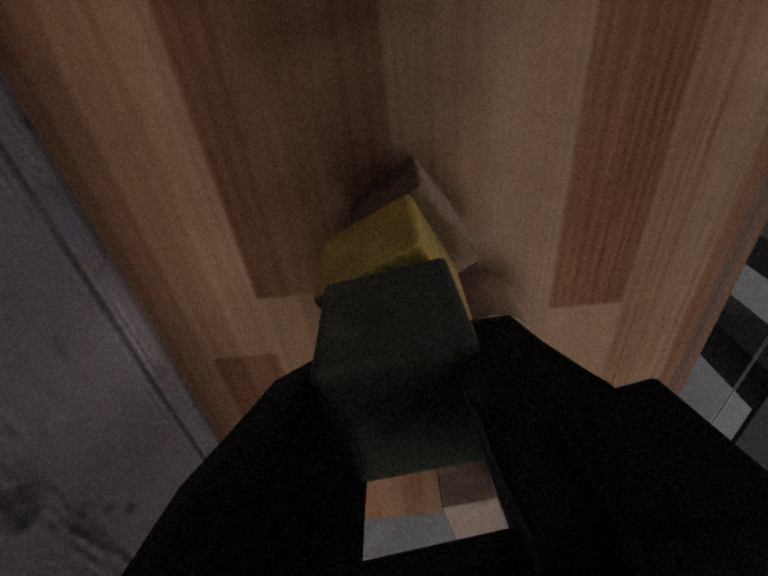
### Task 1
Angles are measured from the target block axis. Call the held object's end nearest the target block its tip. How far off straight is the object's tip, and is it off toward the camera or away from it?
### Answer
4.9°, away from the camera
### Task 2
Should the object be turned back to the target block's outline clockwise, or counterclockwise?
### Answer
counterclockwise
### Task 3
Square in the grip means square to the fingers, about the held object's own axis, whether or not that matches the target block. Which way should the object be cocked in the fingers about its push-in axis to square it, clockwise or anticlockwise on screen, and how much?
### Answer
anticlockwise, 5.7°
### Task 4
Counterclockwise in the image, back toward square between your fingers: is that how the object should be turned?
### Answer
Yes
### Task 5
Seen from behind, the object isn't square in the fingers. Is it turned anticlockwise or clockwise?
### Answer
clockwise
